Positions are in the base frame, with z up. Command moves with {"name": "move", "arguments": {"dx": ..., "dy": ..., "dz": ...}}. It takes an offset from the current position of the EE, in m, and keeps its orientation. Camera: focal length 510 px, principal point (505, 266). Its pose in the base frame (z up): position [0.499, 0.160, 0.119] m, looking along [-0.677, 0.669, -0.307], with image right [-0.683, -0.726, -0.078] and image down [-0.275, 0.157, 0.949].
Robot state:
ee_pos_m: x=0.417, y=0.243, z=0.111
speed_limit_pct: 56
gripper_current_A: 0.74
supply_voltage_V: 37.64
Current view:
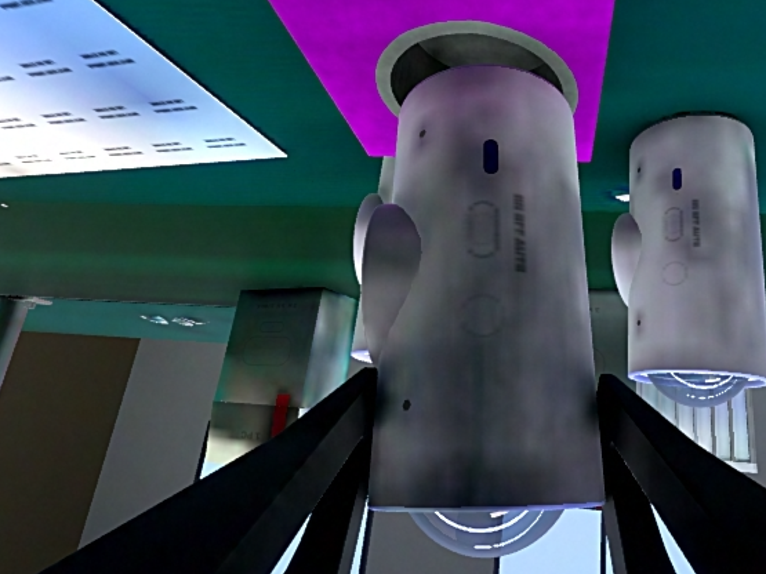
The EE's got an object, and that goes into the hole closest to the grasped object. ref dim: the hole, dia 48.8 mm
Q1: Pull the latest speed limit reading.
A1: 56%
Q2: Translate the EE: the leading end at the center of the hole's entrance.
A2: {"name": "move", "arguments": {"dx": 0.002, "dy": 0.002, "dz": -0.009}}
